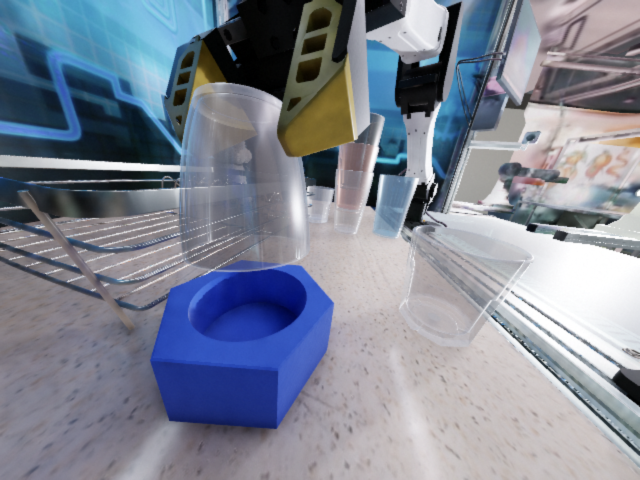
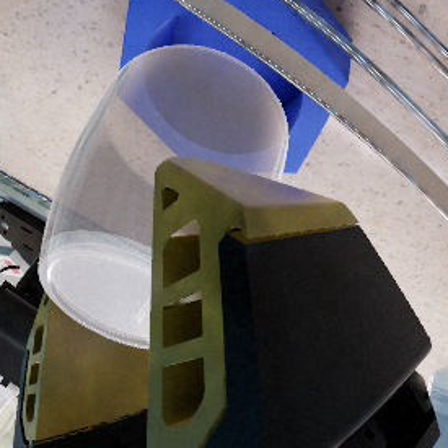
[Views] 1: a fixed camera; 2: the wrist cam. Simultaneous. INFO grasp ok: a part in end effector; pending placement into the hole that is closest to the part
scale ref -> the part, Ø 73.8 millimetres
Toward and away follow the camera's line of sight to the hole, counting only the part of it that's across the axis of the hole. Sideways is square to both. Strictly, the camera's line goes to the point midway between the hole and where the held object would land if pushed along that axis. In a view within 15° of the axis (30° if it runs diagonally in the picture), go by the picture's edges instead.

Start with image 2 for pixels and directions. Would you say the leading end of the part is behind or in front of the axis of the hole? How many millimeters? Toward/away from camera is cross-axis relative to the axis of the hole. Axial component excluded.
behind, 0.1 mm
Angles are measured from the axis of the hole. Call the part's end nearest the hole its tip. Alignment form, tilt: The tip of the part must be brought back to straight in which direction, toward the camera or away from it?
The tip must be brought back 5° toward the camera.
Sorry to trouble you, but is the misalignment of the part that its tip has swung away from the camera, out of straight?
Yes
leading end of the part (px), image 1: (252, 248)
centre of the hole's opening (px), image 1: (253, 295)
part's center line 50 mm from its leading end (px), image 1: (248, 166)
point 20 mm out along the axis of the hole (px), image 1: (252, 270)
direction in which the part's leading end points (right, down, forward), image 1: [-0.04, 0.97, 0.25]
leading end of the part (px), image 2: (193, 132)
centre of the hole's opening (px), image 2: (219, 87)
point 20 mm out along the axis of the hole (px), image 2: (204, 109)
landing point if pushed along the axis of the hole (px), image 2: (221, 88)
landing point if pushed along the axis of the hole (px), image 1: (254, 294)
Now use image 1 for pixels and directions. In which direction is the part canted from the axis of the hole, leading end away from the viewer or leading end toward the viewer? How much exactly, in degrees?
toward, 7°
